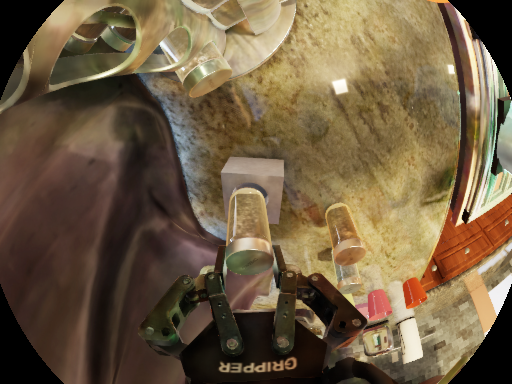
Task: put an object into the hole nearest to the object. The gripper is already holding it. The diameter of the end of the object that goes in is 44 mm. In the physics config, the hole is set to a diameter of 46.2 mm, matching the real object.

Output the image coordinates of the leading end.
(247, 201)
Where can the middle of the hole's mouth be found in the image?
(250, 198)
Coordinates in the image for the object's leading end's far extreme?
(244, 213)
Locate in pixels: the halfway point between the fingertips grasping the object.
(248, 252)
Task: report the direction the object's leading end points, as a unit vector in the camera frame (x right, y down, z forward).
[-0.06, -0.57, 0.82]
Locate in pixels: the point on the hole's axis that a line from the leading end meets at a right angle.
(249, 200)
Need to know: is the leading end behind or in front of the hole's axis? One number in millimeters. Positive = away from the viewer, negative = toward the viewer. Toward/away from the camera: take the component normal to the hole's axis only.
+2.1
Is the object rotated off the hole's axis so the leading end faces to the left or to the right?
Left
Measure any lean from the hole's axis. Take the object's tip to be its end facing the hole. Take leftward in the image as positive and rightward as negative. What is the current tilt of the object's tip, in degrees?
10.2°
